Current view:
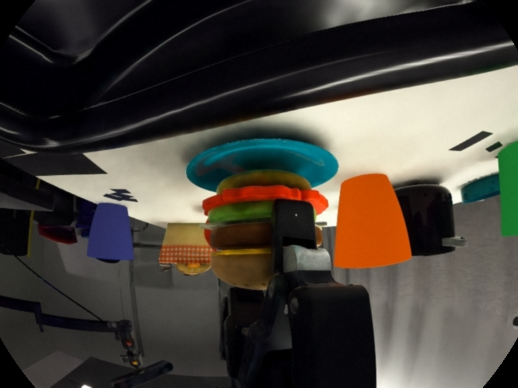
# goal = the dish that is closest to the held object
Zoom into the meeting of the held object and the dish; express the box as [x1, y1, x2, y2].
[120, 100, 350, 330]
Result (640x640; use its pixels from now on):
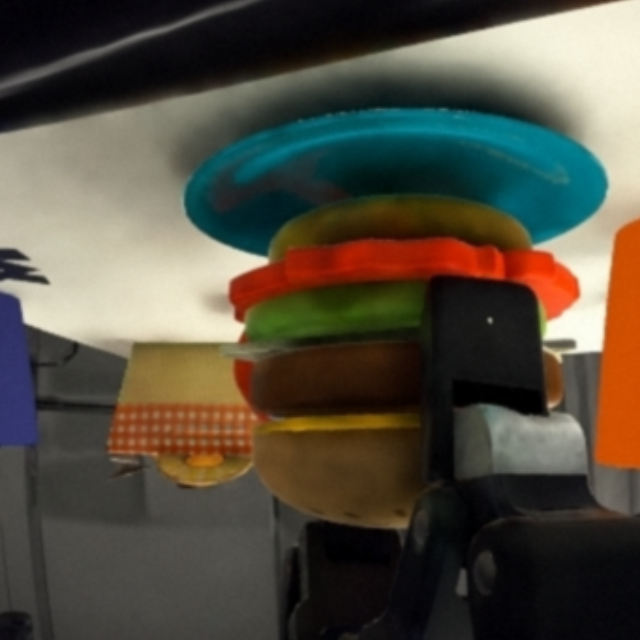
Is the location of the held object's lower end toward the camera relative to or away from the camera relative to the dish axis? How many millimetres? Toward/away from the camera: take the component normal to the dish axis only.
Away, 4.3 mm
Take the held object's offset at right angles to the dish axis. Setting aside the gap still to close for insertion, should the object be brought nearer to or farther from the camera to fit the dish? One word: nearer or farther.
nearer
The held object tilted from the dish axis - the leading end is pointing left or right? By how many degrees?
Right, 1 degree
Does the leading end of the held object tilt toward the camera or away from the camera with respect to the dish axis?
Away
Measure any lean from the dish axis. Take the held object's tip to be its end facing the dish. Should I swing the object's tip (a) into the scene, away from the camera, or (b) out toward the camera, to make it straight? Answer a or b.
b
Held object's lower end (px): [400, 242]
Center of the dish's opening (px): [397, 217]
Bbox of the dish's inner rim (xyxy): [206, 128, 588, 264]
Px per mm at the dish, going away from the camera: 1.4
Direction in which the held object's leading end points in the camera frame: [-0.02, -0.95, 0.32]
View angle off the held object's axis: 69 degrees
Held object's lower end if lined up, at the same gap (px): [398, 237]
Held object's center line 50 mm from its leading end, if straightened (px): [409, 454]
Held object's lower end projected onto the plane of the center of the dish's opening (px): [400, 223]
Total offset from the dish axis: 4.3 mm
